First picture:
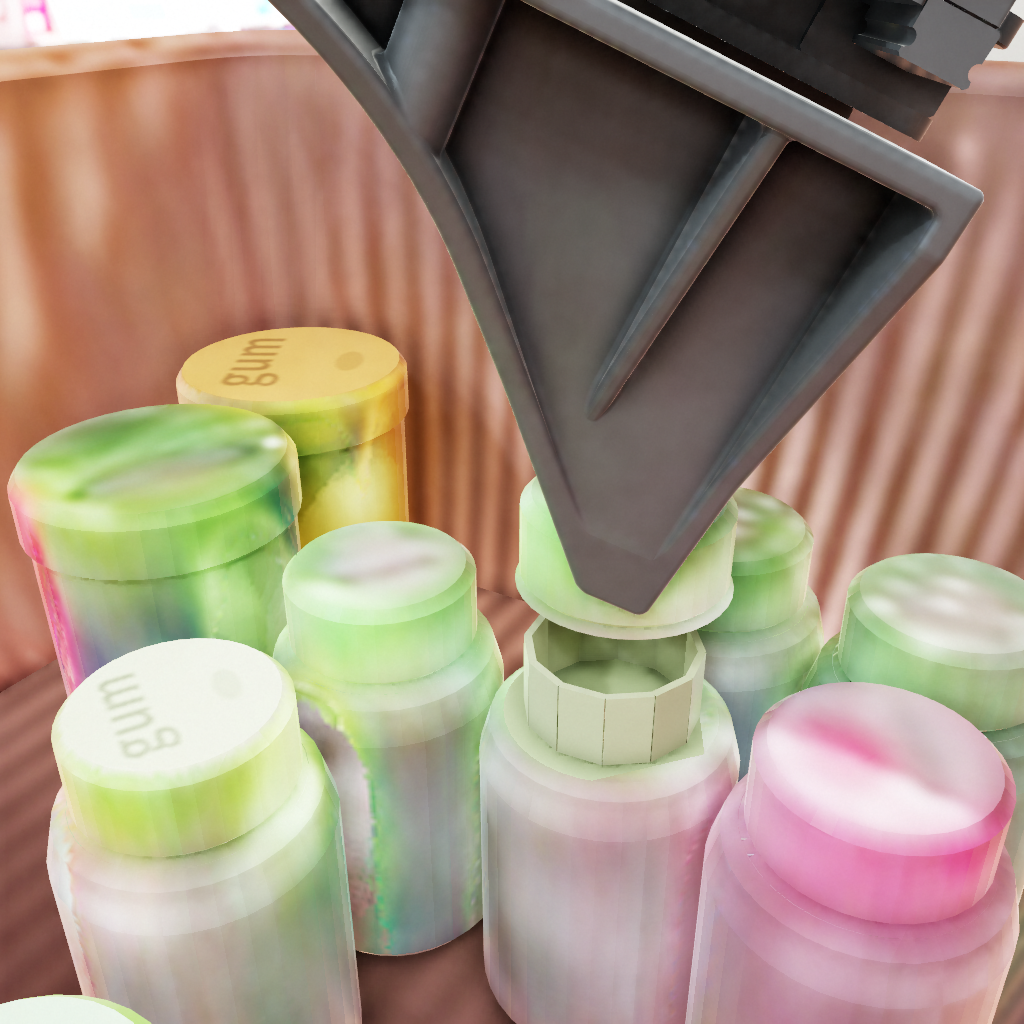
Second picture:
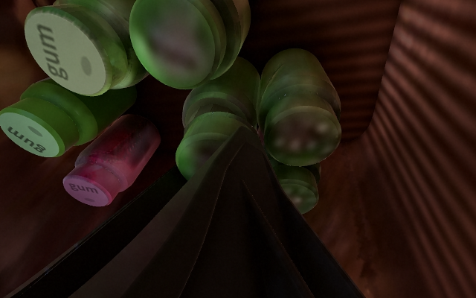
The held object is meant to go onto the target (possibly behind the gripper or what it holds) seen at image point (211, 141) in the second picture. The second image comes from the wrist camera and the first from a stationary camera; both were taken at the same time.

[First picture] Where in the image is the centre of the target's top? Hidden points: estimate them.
(613, 643)

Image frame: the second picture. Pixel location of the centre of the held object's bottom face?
(222, 145)

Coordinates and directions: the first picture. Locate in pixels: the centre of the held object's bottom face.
(623, 577)

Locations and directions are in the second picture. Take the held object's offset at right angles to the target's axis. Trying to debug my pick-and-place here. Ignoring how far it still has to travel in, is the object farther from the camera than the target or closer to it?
Closer

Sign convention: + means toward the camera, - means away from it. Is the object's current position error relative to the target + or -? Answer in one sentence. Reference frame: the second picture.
The error is +.

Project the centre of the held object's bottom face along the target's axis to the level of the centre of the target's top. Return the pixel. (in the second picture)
(225, 136)

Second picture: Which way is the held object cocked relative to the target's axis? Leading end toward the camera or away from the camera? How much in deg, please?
0 deg

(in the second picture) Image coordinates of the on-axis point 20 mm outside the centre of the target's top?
(201, 166)

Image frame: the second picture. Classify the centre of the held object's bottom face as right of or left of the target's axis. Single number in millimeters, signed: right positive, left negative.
+6

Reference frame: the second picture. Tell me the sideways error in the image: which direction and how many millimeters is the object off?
Right, 6 mm

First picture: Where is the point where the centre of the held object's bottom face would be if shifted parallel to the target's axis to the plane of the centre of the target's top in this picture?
(621, 615)
